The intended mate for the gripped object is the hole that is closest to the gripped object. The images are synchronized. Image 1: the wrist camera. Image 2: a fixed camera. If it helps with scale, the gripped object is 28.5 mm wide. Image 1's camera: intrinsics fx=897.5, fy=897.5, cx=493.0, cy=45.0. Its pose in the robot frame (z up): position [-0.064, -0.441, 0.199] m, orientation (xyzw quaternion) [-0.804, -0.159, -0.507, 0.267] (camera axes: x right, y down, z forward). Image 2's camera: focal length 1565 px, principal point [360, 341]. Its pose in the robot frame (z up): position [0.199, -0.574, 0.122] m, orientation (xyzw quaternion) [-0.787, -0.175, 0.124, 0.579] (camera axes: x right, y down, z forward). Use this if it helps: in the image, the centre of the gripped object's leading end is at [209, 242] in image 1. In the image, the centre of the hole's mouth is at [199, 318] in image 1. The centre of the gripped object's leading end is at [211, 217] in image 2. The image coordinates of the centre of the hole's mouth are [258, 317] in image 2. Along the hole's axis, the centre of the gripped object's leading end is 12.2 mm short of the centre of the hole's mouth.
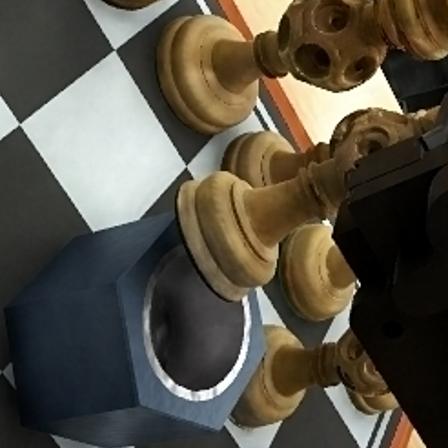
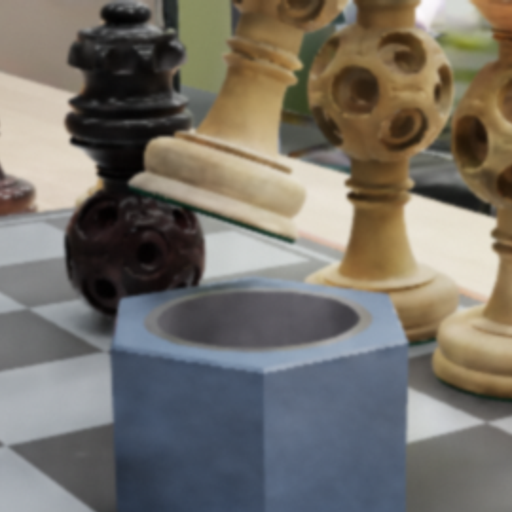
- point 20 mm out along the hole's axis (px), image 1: [271, 304]
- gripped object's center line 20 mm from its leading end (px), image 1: [292, 202]
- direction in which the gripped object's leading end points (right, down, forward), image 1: [-0.90, 0.44, -0.02]
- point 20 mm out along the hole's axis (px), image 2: [256, 190]
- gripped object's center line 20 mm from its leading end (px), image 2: [249, 98]
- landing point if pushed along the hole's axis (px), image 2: [213, 290]
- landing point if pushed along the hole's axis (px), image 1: [165, 253]
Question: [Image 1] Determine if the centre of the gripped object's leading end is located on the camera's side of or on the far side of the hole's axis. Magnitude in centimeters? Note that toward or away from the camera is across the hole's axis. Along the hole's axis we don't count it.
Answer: 0.8 cm to the camera's side
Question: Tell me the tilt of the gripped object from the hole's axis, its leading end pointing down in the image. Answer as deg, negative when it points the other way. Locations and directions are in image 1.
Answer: 13.1
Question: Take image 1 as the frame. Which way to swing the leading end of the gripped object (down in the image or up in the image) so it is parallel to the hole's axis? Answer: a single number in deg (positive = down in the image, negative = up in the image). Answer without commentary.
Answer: -13.1
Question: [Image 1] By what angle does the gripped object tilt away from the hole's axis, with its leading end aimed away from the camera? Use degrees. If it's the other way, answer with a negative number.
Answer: -19.0
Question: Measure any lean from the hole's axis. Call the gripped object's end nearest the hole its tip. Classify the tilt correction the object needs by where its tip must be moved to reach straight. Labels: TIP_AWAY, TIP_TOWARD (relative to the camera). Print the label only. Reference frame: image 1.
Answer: TIP_AWAY
